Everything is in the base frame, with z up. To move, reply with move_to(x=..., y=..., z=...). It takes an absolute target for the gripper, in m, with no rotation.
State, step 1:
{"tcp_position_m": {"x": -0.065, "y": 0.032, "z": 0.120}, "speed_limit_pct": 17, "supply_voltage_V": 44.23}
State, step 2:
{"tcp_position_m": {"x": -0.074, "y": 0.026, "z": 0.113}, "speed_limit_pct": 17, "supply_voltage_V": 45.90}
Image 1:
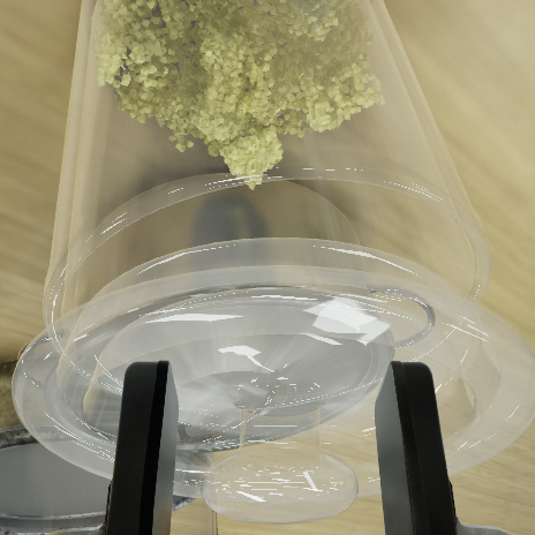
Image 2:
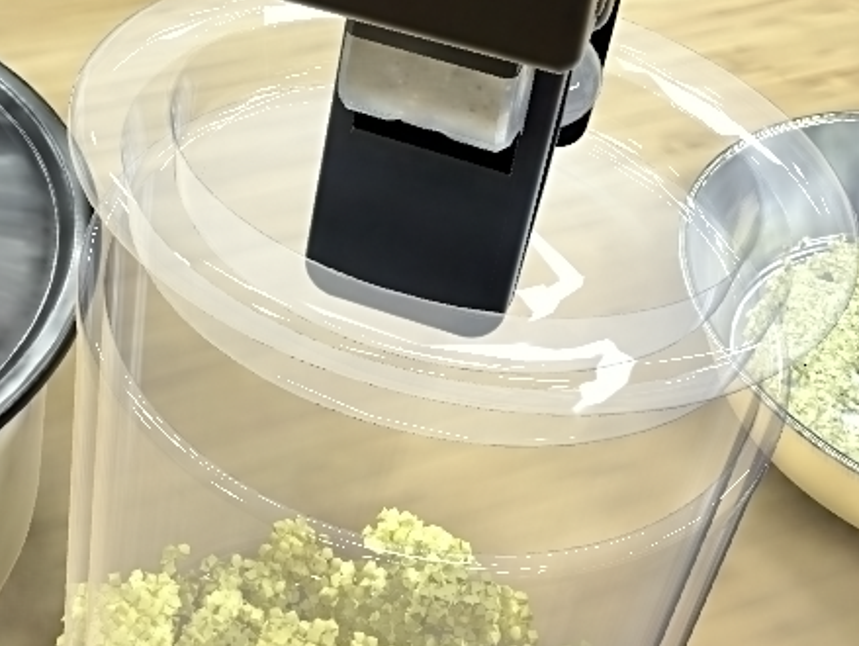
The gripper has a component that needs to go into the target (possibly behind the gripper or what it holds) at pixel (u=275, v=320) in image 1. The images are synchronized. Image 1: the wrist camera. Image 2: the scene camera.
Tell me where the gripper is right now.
{"x": -0.074, "y": 0.026, "z": 0.113}
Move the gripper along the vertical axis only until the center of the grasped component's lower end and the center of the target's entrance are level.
move_to(x=-0.074, y=0.026, z=0.107)
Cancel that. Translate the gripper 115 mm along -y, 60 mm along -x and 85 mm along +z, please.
move_to(x=-0.134, y=-0.089, z=0.198)
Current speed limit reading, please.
17%
